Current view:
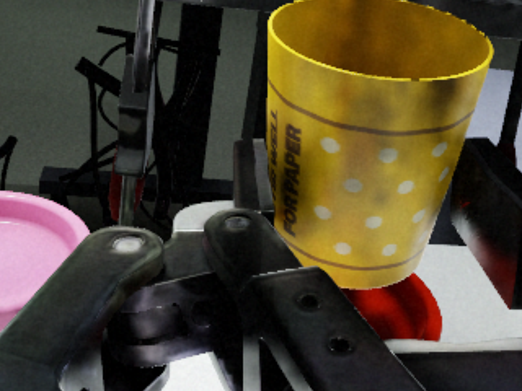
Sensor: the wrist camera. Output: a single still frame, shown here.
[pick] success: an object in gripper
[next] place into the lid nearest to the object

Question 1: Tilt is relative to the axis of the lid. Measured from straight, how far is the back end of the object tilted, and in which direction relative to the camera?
7°, toward the camera
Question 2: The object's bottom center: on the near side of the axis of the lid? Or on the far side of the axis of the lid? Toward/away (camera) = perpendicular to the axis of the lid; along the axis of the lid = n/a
Far side
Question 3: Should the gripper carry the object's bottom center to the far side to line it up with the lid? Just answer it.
No
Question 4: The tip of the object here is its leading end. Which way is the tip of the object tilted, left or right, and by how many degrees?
Right, 2 degrees
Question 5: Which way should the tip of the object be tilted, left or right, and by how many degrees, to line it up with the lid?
Left, 2 degrees
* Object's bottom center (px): [344, 240]
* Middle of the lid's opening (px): [335, 291]
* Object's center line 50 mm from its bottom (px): [375, 54]
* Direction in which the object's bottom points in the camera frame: [-0.05, 0.89, 0.46]
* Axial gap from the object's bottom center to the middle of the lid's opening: 9.9 mm
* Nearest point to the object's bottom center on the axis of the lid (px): [343, 256]
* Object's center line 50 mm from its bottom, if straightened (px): [387, 47]
